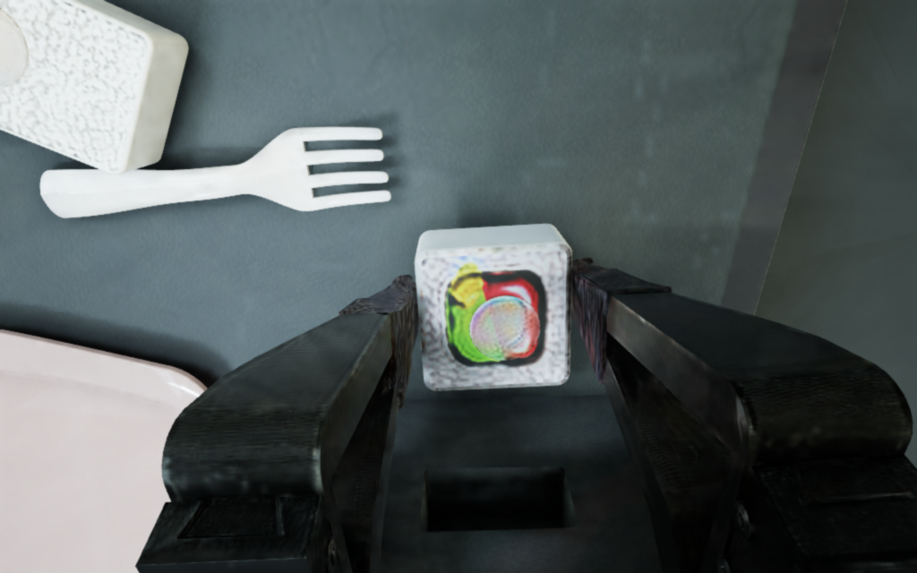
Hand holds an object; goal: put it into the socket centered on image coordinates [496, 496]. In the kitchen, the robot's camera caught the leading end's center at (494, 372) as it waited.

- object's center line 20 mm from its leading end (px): (492, 302)
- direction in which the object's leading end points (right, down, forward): [0.04, 0.95, 0.31]
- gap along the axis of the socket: 26.3 mm
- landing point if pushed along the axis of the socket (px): (495, 452)
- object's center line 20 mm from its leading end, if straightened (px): (493, 304)
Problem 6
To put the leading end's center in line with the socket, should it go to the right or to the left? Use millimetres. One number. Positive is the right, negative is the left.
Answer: 0.1
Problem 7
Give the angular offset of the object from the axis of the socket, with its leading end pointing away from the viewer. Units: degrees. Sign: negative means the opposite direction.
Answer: -2.8
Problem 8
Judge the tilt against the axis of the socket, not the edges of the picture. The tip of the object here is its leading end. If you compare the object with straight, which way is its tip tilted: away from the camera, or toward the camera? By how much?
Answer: Toward the camera, 2.8 degrees
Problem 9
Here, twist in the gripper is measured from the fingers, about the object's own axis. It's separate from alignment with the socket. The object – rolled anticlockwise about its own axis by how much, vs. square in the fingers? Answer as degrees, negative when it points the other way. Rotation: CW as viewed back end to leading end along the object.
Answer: 0.8
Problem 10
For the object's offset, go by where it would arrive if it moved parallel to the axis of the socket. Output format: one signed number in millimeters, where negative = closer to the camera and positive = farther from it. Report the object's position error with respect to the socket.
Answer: 18.2
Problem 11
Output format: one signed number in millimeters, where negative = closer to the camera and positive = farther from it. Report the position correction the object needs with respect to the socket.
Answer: -18.2
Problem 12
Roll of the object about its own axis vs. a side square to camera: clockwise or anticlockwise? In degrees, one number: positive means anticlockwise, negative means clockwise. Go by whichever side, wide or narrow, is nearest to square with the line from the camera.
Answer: 3.2
